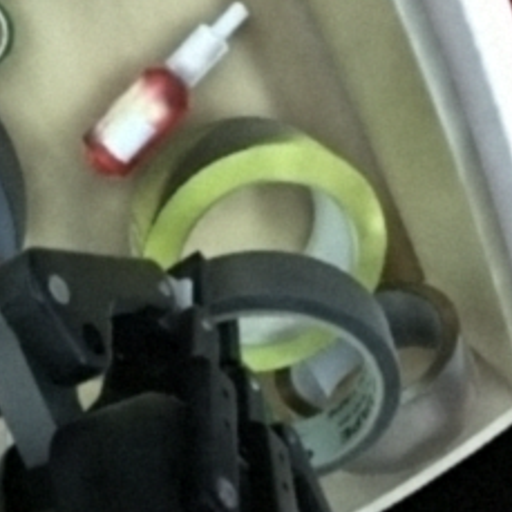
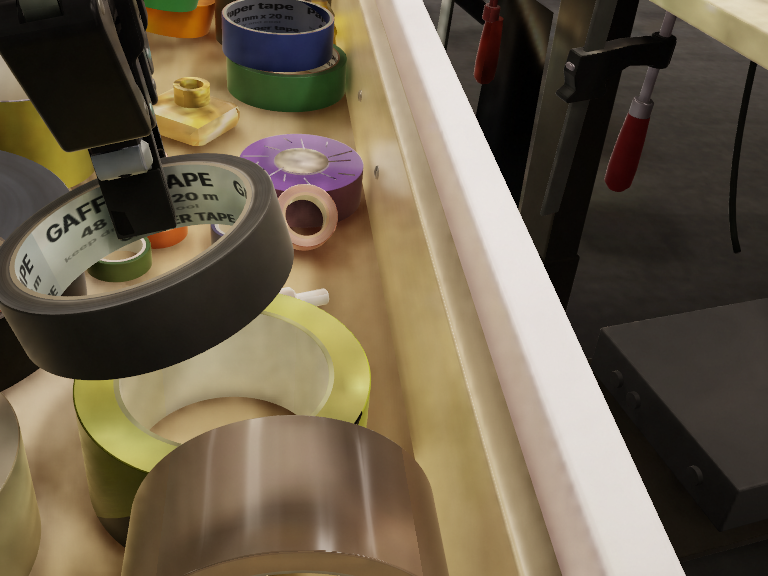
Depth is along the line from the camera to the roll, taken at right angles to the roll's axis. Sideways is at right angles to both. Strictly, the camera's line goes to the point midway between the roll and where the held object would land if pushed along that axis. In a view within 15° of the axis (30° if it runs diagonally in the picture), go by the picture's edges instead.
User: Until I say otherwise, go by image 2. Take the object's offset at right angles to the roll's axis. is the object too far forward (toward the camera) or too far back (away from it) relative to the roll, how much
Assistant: too far forward, 3 mm

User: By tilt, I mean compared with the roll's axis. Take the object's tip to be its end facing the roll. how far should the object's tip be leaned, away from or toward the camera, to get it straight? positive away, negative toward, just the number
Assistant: +4°

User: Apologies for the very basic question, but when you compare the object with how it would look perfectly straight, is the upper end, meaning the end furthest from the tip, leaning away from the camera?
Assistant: Yes

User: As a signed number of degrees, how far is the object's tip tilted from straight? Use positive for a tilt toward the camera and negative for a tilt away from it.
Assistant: +4°

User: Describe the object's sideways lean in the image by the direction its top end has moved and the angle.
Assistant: Left, 16°

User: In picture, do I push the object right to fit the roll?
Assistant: Yes

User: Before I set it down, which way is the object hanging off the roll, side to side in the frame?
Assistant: Left

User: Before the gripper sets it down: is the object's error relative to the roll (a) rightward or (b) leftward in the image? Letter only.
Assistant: b
